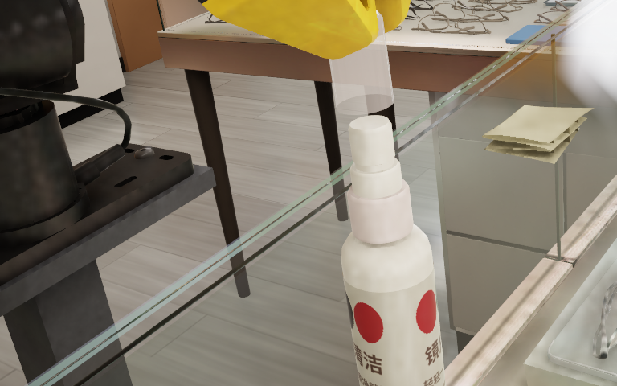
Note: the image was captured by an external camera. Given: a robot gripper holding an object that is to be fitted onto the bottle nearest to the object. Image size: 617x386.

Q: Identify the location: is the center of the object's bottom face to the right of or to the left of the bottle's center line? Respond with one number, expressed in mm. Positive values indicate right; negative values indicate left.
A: -1
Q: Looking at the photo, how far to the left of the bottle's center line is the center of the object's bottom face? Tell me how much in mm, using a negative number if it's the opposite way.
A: 1
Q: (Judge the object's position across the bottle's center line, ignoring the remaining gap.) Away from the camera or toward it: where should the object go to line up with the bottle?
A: Away from it
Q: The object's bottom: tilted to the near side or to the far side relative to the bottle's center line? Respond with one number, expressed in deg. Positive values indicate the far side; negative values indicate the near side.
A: 0
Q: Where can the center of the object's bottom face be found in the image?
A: [364, 104]
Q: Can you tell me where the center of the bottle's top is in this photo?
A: [369, 122]
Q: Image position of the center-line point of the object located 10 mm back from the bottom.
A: [360, 70]
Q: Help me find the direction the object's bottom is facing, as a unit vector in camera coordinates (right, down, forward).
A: [0.16, 0.90, 0.41]
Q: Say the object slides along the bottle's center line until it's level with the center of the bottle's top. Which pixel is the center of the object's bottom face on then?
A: [368, 131]
